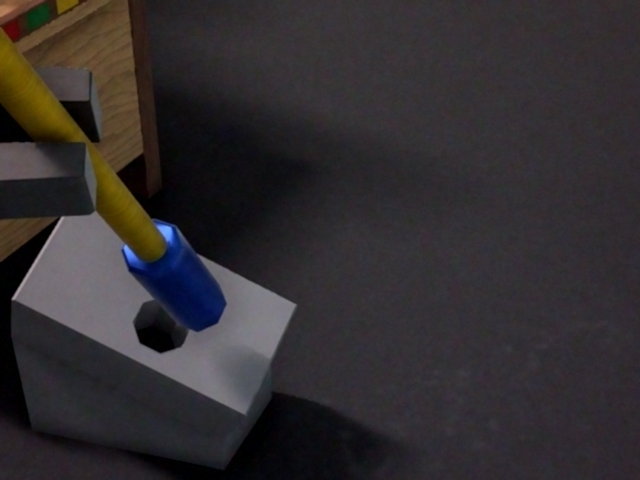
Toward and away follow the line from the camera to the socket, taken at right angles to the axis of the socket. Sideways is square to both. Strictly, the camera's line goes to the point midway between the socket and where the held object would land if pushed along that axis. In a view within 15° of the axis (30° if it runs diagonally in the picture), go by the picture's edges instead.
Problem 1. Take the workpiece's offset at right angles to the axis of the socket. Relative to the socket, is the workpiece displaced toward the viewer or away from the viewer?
Away from the viewer
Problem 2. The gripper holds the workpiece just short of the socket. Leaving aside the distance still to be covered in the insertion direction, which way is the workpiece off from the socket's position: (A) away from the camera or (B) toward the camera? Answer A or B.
A
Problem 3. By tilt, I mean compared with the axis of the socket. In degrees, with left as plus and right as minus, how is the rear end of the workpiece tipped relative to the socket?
+24°
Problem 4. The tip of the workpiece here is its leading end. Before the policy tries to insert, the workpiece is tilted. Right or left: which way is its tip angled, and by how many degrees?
Right, 24 degrees
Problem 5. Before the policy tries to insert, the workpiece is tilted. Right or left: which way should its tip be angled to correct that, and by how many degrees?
Left, 24 degrees
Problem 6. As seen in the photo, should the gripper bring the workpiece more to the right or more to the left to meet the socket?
It should bring it more to the left.
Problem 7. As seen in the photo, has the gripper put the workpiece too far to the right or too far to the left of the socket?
It has put it too far to the right.
